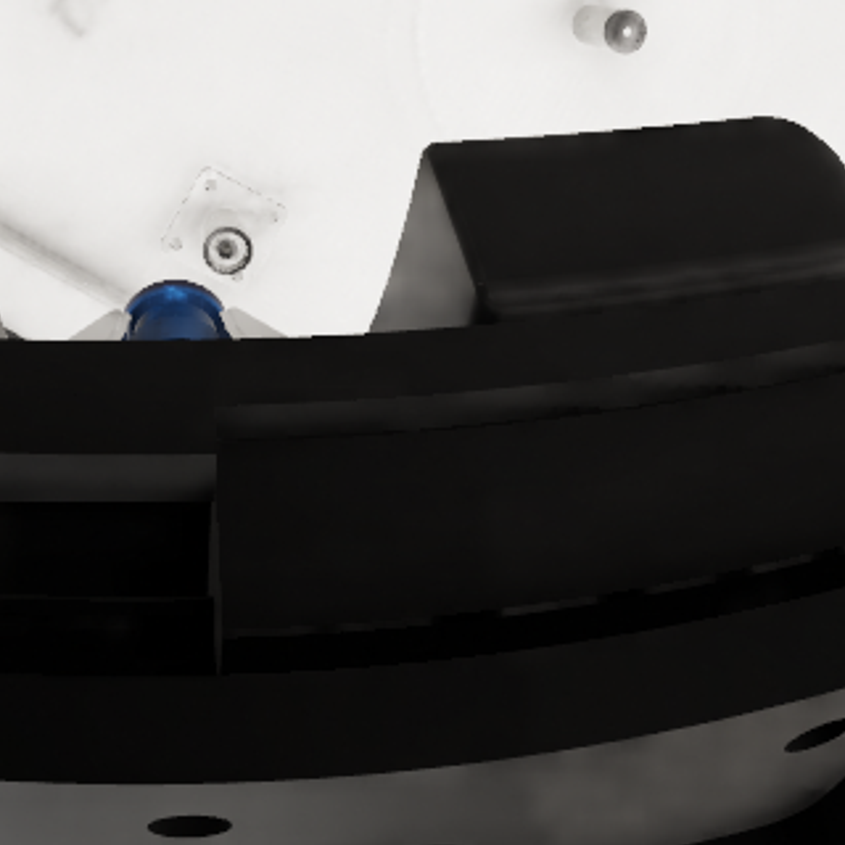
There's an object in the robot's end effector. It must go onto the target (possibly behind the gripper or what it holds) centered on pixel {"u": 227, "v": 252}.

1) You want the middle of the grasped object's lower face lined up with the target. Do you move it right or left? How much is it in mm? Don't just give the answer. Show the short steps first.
Leading end at [174, 321], target at [227, 252]
Gap along the axis ≈ 36.8 mm
Pushed straight on, it lands at [174, 255]
Its miss has a component of 53.7 px left
Scale that way ≈ 6.06 px/mm
Offset = 53.7 / 6.06 = 8.9 mm
Answer: Right, 8.9 mm

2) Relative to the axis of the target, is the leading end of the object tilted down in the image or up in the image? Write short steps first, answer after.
Leading end at [174, 321]
10 mm back along its center line: [175, 361]
If it were straight, that would be at [174, 344]
The difference has a component of 17.2 px down in the image
At about 7.08 px/mm, that's 17.2 / 7.08 = 2.4 mm
Its rear end leans asin(2.4 / 10) = 14° that way, so its leading end points up in the image
Answer: Up
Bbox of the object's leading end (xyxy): [121, 277, 227, 364]
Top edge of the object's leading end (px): [175, 277]
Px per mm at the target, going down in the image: 5.7
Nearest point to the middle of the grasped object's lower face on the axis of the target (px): [239, 318]
